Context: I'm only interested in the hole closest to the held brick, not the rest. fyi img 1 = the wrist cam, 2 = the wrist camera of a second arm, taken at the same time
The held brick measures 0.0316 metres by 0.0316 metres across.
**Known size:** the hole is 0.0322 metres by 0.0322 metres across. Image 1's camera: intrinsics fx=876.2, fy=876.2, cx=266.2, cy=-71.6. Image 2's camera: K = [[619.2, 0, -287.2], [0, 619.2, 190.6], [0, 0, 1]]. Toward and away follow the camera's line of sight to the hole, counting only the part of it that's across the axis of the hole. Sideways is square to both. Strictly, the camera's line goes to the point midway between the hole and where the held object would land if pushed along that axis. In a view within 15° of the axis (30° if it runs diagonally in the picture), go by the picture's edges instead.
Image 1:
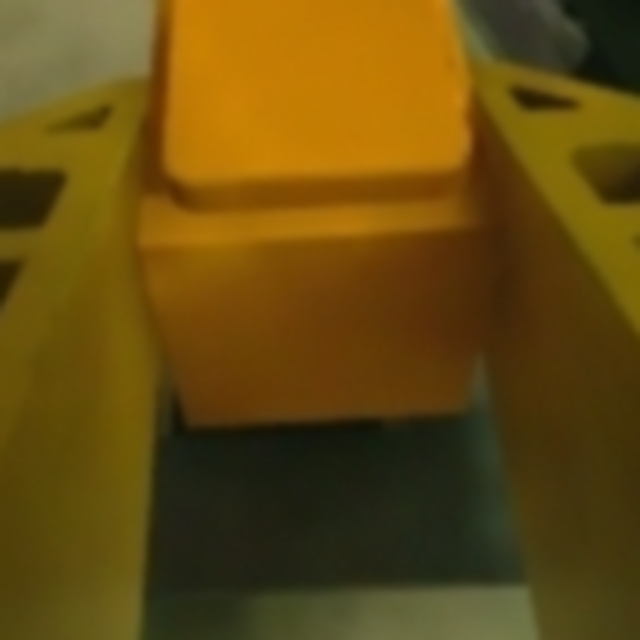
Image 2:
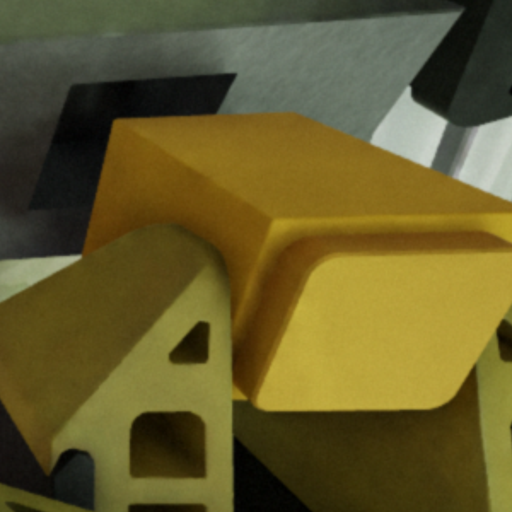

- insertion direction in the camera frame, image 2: [-0.04, -0.63, 0.78]
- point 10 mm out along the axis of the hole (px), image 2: (152, 176)
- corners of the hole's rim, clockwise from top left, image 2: (71, 84), (238, 72), (170, 200), (27, 210)
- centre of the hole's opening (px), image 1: (279, 300)
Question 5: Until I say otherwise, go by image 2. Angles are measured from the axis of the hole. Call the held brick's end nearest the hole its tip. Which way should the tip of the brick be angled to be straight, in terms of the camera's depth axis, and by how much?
Toward the camera, 11.8°
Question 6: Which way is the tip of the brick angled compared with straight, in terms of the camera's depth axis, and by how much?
Away from the camera, 11.8°
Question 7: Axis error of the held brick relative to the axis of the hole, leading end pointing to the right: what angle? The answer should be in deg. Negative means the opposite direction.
-6.6
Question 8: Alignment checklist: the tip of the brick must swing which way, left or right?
right
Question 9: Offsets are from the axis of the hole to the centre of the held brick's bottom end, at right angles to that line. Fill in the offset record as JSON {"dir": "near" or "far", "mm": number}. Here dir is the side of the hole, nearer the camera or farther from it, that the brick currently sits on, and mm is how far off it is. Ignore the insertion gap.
{"dir": "far", "mm": 4}
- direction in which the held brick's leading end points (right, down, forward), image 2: [0.05, -0.44, 0.90]
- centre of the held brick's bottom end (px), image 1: (315, 286)
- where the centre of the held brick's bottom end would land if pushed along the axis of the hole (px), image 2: (140, 152)
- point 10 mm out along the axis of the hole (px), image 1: (282, 279)
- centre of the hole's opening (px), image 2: (124, 146)
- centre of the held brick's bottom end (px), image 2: (179, 192)
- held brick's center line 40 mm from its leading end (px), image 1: (308, 77)
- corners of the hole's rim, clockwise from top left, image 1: (167, 189), (382, 185), (409, 429), (157, 436)
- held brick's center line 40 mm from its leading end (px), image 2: (363, 322)
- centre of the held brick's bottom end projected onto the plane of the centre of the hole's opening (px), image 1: (309, 313)
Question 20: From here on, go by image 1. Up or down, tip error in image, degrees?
Down 12.7°
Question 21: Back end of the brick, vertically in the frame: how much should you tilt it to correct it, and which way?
12.7°, down
